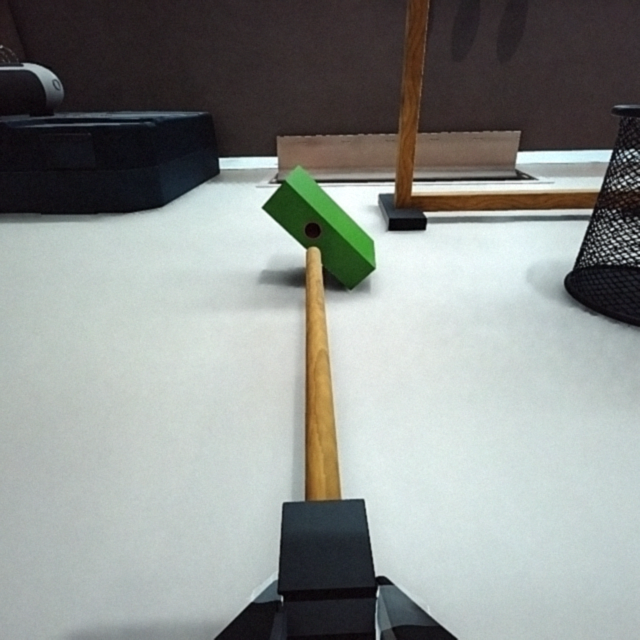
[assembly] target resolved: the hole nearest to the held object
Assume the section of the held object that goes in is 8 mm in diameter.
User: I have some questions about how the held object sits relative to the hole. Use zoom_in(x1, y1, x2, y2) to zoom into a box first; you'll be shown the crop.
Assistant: zoom_in(260, 190, 360, 290)
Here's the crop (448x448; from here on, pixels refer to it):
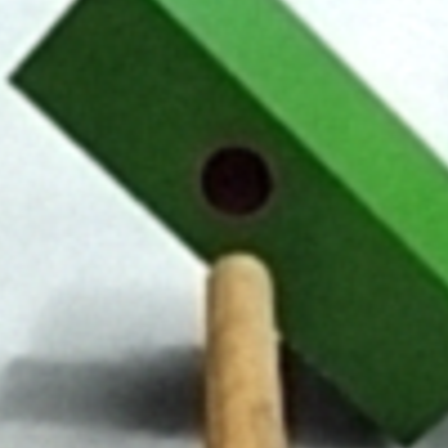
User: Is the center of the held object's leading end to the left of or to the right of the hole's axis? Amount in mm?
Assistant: right, 4.3 mm
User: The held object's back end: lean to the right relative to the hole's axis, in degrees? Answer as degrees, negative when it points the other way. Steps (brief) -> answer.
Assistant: Leading end at [238, 281]
30 mm back along its center line: [242, 380]
If it were straight, that would be at [208, 379]
The difference has a component of 32.6 px to the right
At about 9.21 px/mm, that's 32.6 / 9.21 = 3.5 mm
Its back end leans asin(3.5 / 30) = 7° that way, so its leading end points to the left
Final answer: +7
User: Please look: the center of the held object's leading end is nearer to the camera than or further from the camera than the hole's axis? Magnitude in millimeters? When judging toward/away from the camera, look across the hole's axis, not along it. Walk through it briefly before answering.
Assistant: Leading end at [238, 281], hole at [236, 181]
Gap along the axis ≈ 20.1 mm
Pushed straight in, it lands at [254, 228]
Its miss has a component of 37.8 px further from the camera
Scale that way ≈ 7.25 px/mm
Offset = 37.8 / 7.25 = 5.2 mm
Final answer: further, 5.2 mm
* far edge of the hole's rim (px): [225, 214]
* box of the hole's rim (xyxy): [200, 145, 272, 216]
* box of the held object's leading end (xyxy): [205, 250, 270, 312]
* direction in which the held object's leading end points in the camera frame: [-0.03, -0.51, 0.86]
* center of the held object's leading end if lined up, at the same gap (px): [218, 232]
